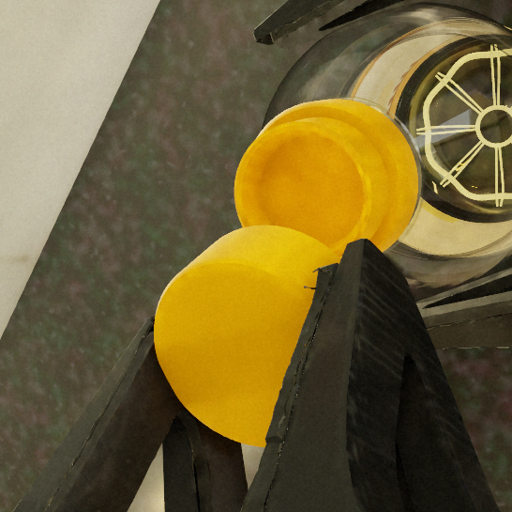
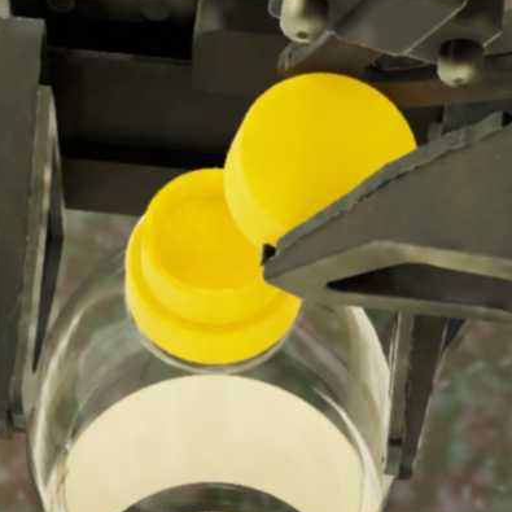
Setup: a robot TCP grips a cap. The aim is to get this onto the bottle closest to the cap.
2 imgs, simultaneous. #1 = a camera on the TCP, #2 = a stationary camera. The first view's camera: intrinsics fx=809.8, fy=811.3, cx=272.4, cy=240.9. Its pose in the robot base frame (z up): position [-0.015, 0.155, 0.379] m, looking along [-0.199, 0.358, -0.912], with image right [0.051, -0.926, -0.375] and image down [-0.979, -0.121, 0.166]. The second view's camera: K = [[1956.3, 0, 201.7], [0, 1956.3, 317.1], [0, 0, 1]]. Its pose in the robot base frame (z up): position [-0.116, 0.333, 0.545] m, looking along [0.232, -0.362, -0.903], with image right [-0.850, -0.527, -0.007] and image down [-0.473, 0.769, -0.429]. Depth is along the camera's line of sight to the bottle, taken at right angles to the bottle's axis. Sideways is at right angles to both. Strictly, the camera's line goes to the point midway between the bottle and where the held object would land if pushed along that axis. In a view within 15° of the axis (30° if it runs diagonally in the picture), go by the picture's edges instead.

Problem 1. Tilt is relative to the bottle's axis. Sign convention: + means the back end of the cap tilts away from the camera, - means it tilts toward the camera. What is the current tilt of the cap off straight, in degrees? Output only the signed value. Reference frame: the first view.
+6.9
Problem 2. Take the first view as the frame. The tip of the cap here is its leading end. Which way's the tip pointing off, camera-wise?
Toward the camera.
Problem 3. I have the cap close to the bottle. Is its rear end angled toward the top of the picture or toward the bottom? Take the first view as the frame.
Bottom
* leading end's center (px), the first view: (279, 317)
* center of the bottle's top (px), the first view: (299, 195)
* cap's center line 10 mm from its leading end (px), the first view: (251, 350)
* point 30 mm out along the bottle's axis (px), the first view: (223, 221)
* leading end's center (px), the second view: (313, 185)
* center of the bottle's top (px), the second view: (215, 230)
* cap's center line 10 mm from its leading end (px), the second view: (326, 161)
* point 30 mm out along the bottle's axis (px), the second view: (214, 140)
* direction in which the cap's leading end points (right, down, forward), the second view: [-0.16, 0.31, 0.94]
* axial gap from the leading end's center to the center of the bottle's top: 21.1 mm
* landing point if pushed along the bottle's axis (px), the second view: (307, 247)
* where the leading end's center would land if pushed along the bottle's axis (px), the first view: (325, 286)
